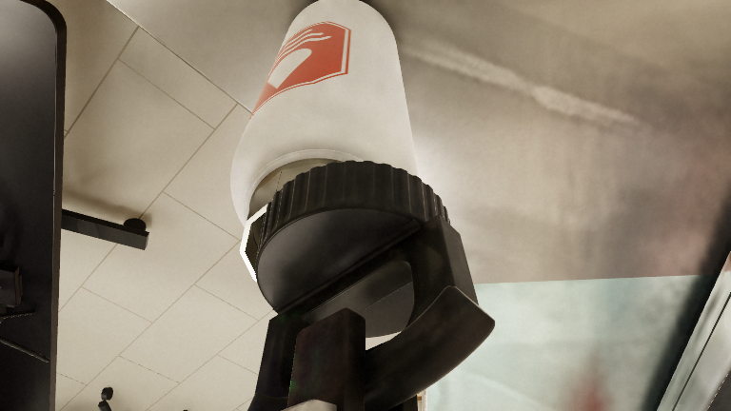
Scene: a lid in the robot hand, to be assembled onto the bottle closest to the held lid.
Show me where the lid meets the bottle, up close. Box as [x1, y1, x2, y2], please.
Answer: [170, 0, 560, 390]
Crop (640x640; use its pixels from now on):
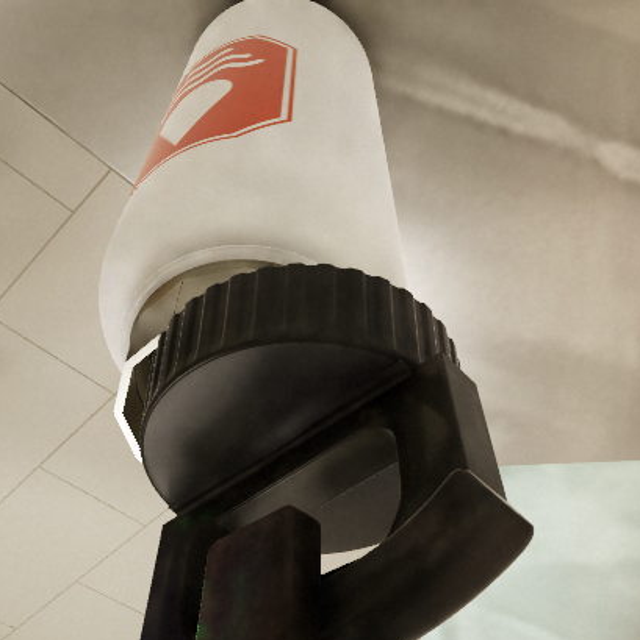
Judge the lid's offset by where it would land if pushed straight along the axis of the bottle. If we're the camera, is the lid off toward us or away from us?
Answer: toward us
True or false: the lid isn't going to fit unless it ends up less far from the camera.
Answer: False
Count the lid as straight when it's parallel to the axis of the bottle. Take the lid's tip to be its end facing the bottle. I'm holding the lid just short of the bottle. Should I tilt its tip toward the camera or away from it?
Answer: Away from the camera.
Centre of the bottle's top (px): [242, 417]
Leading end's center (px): [307, 386]
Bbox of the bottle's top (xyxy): [114, 315, 368, 502]
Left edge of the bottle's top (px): [113, 409]
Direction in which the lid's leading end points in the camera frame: [-0.01, -0.65, 0.76]
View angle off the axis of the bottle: 42.9 deg
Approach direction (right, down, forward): [0.00, -0.60, 0.80]
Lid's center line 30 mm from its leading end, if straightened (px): [305, 486]
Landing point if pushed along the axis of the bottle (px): [307, 366]
